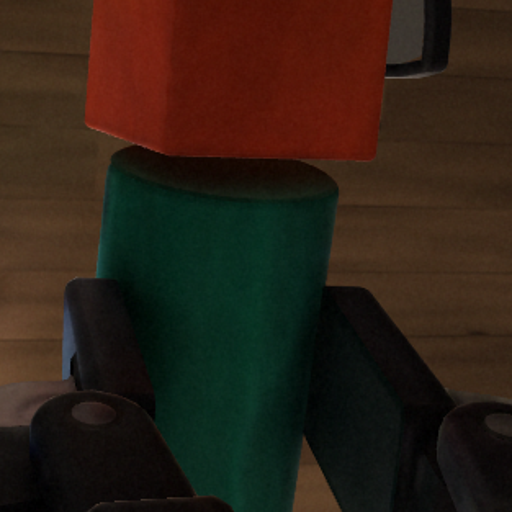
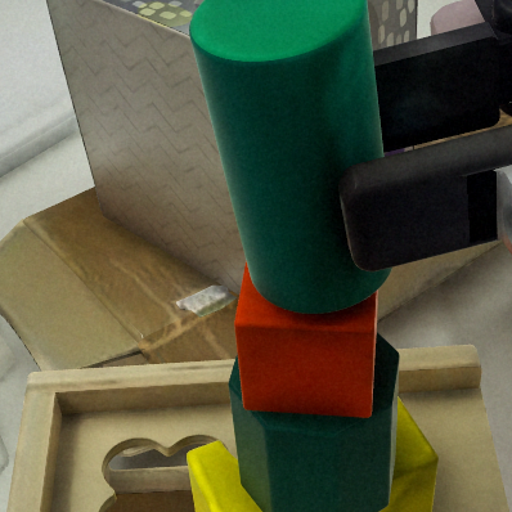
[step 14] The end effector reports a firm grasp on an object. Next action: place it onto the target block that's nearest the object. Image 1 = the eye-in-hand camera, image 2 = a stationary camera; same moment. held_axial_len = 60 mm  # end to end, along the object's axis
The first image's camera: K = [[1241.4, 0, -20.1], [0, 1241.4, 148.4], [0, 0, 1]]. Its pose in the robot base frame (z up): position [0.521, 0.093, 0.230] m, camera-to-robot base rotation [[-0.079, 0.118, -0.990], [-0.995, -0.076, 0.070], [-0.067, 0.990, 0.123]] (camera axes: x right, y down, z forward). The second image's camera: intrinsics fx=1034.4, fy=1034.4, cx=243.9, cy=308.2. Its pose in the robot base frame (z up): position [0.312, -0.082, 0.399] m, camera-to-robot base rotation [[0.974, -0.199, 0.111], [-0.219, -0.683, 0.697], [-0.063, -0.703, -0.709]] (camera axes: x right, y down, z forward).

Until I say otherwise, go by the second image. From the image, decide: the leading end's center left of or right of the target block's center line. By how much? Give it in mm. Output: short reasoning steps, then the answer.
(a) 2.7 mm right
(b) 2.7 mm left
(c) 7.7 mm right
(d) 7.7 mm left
Leading end at (322,263), target block at (309,274)
Gap along the axis ≈ 2.8 mm
Pushed straight on, it lands at (322,272)
Its miss has a component of 12.9 px right
Scale that way ≈ 4.73 px/mm
Offset = 12.9 / 4.73 = 2.7 mm
Final answer: a
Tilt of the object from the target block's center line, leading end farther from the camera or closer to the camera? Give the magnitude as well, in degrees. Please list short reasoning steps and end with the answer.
If it were straight, the object would be seen about 47° from end-on
It's seen about 46° from end-on
Its rear end leans 47 - 46 = 1° closer to the camera, so its leading end points farther from the camera
Final answer: farther, 1°
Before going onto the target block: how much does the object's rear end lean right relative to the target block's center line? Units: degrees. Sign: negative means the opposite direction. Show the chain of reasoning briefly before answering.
Leading end at (322,263)
50 mm back along its center line: (283,60)
If it were straight, that would be at (319,54)
The difference has a component of 35.7 px left
At about 5.7 px/mm, that's 35.7 / 5.7 = 6.3 mm
Its rear end leans asin(6.3 / 50) = 7° that way, so its leading end points right
Final answer: -7
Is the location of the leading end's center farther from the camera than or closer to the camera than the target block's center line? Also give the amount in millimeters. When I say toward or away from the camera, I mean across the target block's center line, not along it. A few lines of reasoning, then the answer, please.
The second image: leading end at (322,263), target block at (309,274)
The first image: leading end at (222,167), target block at (221,144)
Let g be the gap along the axis, d the offset away from the second image's camera, and s the offset to the right in the second image
s ≈ 2.7 mm
In the second image it looks 2.4 mm out along the axis: 0.73 g + 0.69 d - 0.01 s = 2.4
In the first image it looks 0.4 mm across the axis (right is positive): -0.93 d + 0.37 s = 0.4
Solving: g = 2.7 mm, d = 0.6 mm
Final answer: farther, 0.6 mm
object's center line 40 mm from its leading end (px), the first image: (189,438)
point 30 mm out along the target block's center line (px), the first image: (201,358)
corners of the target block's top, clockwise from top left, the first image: (81,127), (269,135), (378,163), (161,156)
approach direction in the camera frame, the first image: [0.07, -0.99, -0.12]
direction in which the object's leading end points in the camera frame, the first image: [0.07, -0.97, -0.25]
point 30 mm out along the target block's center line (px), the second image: (306,161)
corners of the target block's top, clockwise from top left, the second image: (250,226), (380,230), (375,329), (233,323)
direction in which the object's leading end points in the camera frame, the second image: [0.19, 0.68, 0.71]
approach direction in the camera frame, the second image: [0.06, 0.70, 0.71]
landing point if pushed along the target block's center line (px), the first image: (224,147)
